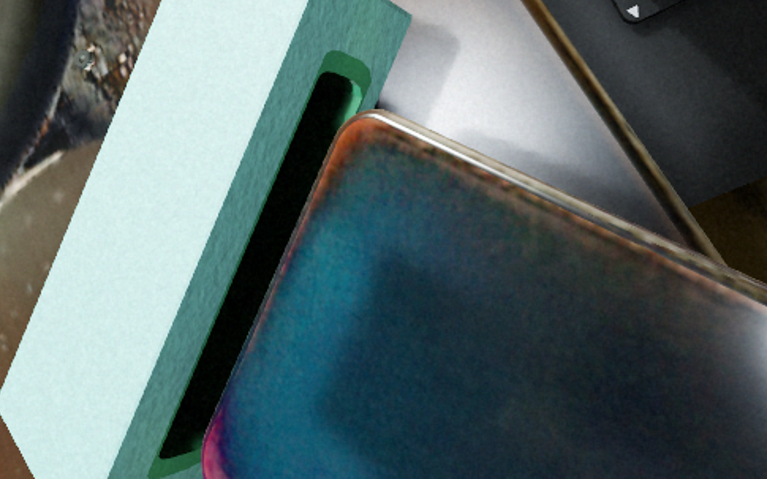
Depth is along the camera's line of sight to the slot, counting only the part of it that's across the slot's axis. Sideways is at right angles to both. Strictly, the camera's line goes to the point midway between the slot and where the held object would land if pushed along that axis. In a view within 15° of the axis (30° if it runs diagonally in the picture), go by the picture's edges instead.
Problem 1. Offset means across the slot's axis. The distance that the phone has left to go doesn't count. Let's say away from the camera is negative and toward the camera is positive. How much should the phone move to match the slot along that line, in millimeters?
-2 mm
